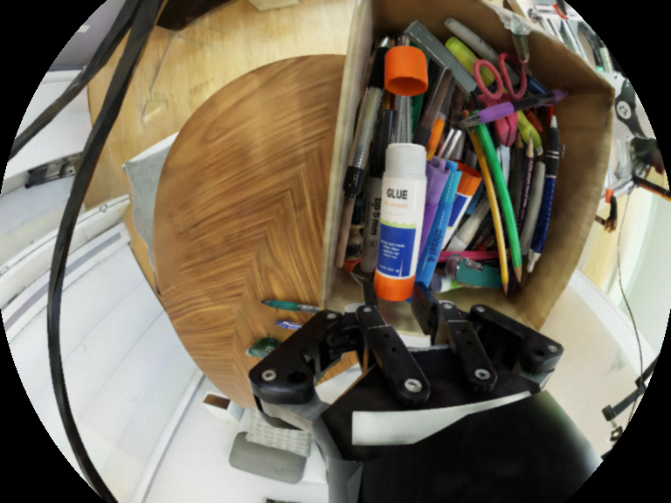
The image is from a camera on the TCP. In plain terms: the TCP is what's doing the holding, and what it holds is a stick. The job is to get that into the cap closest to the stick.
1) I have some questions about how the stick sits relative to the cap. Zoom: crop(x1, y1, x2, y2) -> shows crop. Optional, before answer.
crop(260, 20, 540, 300)
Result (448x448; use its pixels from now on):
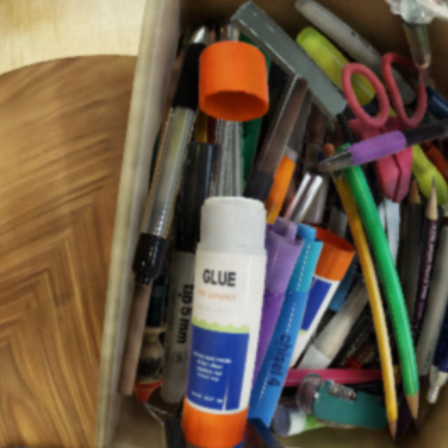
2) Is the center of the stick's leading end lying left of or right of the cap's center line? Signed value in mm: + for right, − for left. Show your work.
Leading end at (234, 200), cap at (233, 106)
Gap along the axis ≈ 40.8 mm
Pushed straight in, it lands at (233, 107)
Its miss has a component of 0.2 px left
Scale that way ≈ 2.54 px/mm
Offset = 0.2 / 2.54 = 0.1 mm
Answer: -0.1
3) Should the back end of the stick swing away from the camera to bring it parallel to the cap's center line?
no
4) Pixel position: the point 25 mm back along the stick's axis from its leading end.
(231, 265)
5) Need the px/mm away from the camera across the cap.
1.2
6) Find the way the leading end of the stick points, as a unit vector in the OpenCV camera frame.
[0.01, -0.95, -0.32]
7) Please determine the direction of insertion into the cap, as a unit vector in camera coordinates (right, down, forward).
[0.06, -0.98, -0.18]
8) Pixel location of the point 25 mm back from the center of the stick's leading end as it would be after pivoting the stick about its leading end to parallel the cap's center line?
(231, 265)
